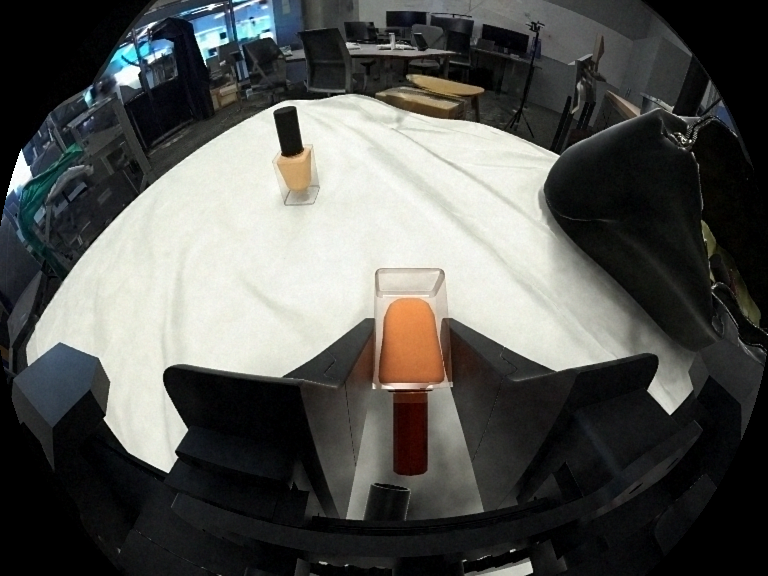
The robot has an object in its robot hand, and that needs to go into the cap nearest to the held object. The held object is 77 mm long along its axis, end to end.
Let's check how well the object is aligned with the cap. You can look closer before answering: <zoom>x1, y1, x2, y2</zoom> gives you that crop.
<zoom>290, 320, 500, 530</zoom>
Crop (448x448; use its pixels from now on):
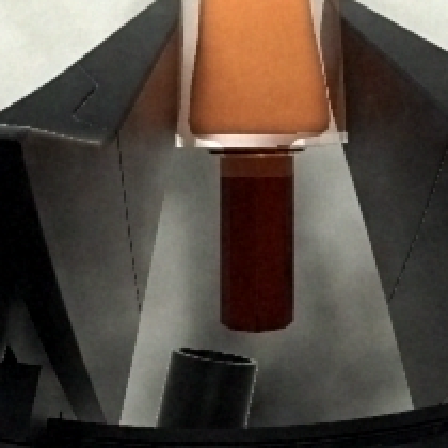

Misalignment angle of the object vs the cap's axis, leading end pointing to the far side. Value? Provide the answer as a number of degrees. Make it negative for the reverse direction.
14

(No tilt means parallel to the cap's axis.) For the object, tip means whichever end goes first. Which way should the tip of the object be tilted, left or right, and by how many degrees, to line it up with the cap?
Left, 9 degrees

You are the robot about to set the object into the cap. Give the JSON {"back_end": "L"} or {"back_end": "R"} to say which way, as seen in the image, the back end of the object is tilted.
{"back_end": "L"}

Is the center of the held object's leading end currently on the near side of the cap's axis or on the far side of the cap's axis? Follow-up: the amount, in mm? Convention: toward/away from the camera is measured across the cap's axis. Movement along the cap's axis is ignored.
Can't tell exactly from this view: somewhere between 19 mm to the near side and 4 mm to the near side. A closer look or another angle would help.

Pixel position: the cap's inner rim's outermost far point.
(216, 351)

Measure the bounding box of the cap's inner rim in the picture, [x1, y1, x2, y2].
[178, 348, 252, 362]

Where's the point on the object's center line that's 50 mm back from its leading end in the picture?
(255, 50)

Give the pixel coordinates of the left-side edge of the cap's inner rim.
(178, 349)

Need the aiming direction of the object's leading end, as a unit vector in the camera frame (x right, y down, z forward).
[0.00, 0.93, -0.37]

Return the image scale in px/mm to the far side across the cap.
0.6

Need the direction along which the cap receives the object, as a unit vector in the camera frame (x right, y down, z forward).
[-0.18, 0.81, -0.56]

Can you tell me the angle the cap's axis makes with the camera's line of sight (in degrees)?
83°

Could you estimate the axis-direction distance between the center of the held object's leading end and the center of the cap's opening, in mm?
9 mm

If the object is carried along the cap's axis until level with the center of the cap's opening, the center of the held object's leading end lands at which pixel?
(248, 367)
